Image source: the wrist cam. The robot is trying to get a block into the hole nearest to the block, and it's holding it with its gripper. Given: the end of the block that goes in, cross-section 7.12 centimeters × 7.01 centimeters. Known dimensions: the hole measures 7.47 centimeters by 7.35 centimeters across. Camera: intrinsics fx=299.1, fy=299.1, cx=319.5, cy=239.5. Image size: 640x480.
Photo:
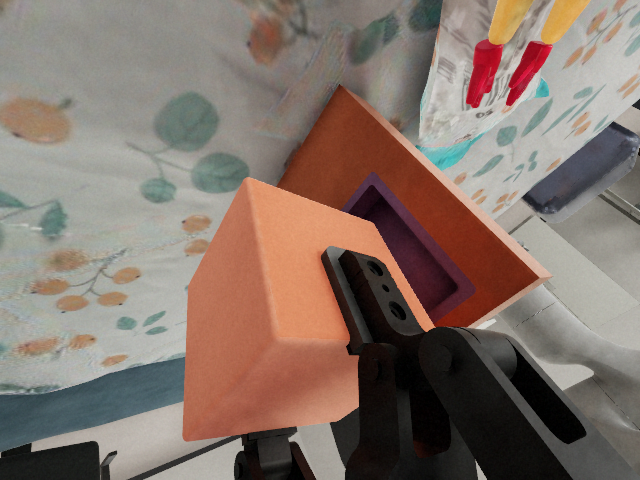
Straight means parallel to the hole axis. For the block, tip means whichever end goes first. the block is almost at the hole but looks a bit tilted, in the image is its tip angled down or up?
its tip is angled down.
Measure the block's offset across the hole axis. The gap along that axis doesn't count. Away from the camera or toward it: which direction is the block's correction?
Away from the camera.
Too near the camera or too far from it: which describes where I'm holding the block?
Too near the camera.
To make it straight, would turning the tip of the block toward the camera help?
No
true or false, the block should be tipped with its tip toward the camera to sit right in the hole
false
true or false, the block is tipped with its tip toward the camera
true
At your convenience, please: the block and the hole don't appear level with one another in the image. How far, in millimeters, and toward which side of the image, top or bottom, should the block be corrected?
Toward the top, 21.9 mm
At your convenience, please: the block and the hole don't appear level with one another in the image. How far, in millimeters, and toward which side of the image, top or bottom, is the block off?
Toward the bottom, 21.9 mm
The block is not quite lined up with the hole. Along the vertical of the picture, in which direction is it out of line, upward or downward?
Downward
